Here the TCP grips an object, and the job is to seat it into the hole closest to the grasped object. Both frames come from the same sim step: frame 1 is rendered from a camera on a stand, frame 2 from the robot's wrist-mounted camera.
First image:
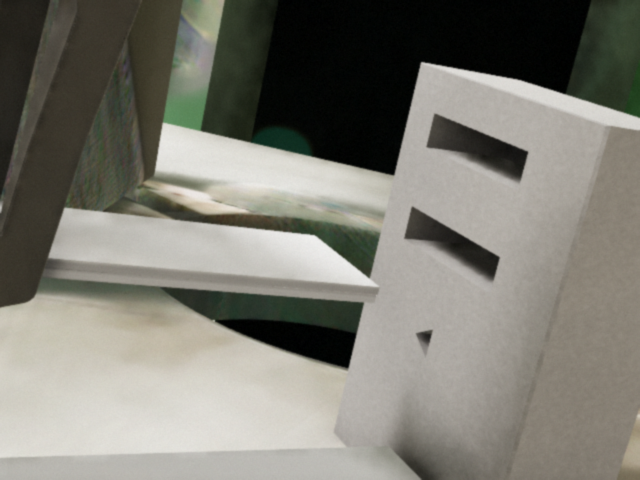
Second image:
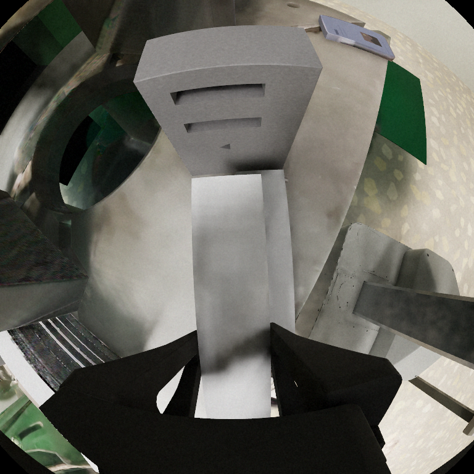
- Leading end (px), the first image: (343, 267)
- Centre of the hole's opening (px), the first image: (448, 247)
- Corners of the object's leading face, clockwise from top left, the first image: (314, 235), (379, 287), (375, 303), (311, 250)
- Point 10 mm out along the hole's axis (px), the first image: (415, 244)
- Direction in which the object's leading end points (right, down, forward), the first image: [0.88, 0.10, 0.47]
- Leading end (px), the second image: (226, 177)
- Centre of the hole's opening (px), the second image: (223, 124)
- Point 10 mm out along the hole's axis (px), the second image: (223, 139)
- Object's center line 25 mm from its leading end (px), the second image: (228, 223)
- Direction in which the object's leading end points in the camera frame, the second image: [-0.05, -0.99, 0.12]
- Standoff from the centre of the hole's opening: 2.9 cm
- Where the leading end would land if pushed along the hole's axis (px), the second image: (224, 131)
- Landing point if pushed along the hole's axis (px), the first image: (441, 273)
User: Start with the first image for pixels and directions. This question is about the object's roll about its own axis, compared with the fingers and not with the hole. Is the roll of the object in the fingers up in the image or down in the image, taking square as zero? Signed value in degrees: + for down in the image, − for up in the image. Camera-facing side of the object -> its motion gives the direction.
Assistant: 1
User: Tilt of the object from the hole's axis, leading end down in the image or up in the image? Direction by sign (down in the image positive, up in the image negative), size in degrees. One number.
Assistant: 1
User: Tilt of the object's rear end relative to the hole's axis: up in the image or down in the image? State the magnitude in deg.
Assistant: 1° up
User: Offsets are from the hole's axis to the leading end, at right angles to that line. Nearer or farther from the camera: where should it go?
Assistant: nearer
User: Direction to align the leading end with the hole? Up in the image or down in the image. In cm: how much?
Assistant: 0.7 cm up
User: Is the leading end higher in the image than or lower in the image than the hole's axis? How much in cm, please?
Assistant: 0.7 cm lower
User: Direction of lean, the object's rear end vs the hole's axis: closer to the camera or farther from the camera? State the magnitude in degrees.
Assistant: 0°
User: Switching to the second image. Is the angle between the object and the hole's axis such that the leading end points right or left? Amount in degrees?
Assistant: 1° right
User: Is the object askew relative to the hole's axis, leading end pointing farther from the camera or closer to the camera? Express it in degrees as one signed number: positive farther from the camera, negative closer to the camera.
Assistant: 1
